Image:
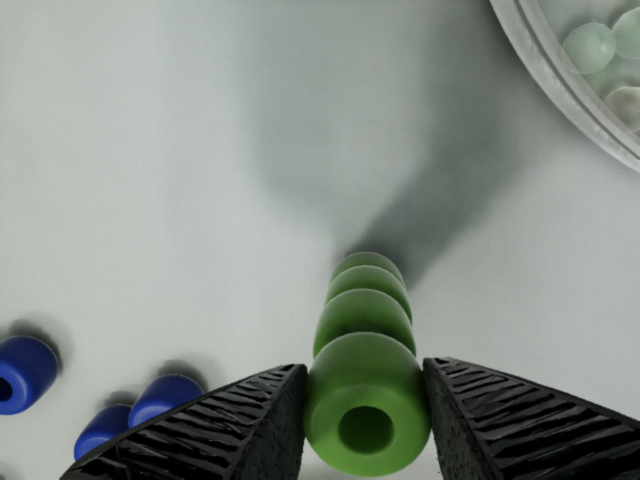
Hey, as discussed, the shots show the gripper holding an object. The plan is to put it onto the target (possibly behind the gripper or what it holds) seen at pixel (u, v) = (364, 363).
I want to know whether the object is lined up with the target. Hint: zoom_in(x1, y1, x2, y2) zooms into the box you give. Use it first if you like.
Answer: zoom_in(290, 270, 500, 480)
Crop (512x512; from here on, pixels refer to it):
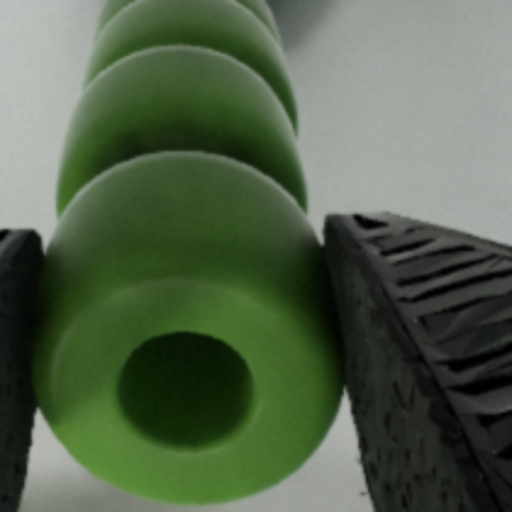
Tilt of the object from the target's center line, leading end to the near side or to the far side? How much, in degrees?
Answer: 0.0 degrees
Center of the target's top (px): (181, 227)
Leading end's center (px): (183, 260)
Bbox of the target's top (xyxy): [60, 117, 305, 330]
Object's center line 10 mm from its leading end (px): (184, 323)
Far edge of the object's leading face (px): (189, 369)
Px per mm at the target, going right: 9.4
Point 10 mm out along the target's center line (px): (184, 284)
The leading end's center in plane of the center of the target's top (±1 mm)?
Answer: No
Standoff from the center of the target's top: 6.3 mm
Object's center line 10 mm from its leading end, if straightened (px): (186, 323)
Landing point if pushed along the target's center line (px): (182, 225)
